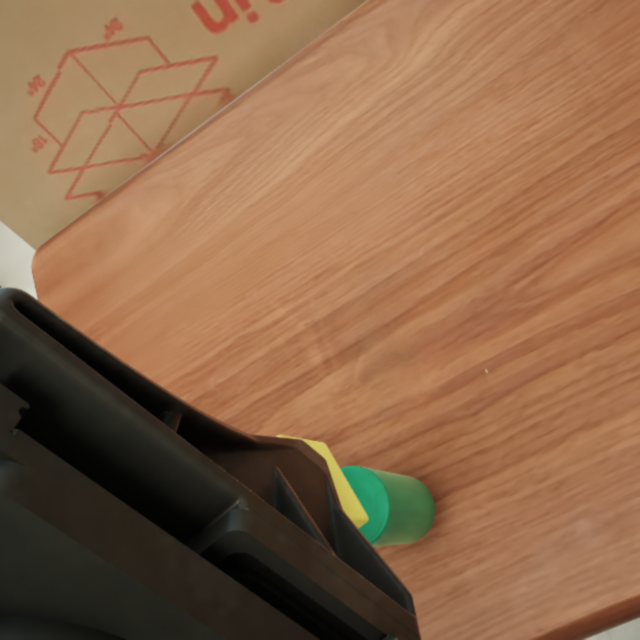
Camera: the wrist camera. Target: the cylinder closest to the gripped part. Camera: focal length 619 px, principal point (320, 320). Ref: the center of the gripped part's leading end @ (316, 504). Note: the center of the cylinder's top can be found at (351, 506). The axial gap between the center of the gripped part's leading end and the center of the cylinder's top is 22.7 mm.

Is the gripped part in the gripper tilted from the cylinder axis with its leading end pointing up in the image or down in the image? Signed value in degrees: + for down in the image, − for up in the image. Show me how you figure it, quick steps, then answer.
Leading end at (316, 504)
10 mm back along its center line: (300, 504)
If it were straight, that would be at (303, 503)
The difference has a component of 0.8 px down in the image
At about 3.25 px/mm, that's 0.8 / 3.25 = 0.2 mm
Its tail end leans asin(0.2 / 10) = 1° that way, so its leading end points up in the image
=> -1

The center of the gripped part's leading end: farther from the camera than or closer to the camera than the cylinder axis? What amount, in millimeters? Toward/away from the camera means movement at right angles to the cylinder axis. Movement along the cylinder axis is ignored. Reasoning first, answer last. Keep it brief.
Leading end at (316, 504), cylinder at (351, 506)
Gap along the axis ≈ 22.7 mm
Pushed straight on, it lands at (343, 505)
Its miss has a component of 7.5 px farther from the camera
Scale that way ≈ 2.52 px/mm
Offset = 7.5 / 2.52 = 3.0 mm
=> 3.0 mm farther

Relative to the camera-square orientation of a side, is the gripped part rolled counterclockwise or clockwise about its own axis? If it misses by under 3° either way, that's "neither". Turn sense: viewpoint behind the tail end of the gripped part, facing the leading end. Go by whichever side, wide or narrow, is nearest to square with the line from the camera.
counterclockwise

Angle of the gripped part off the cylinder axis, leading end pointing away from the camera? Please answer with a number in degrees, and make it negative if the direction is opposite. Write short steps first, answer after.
Leading end at (316, 504)
10 mm back along its center line: (300, 504)
If it were straight, that would be at (303, 503)
The difference has a component of 2.6 px farther from the camera
At about 2.78 px/mm, that's 2.6 / 2.78 = 0.9 mm
Its tail end leans asin(0.9 / 10) = 5° that way, so its leading end points closer to the camera
=> -5

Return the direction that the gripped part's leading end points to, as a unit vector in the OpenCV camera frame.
[0.51, 0.24, 0.83]

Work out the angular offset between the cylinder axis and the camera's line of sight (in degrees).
23
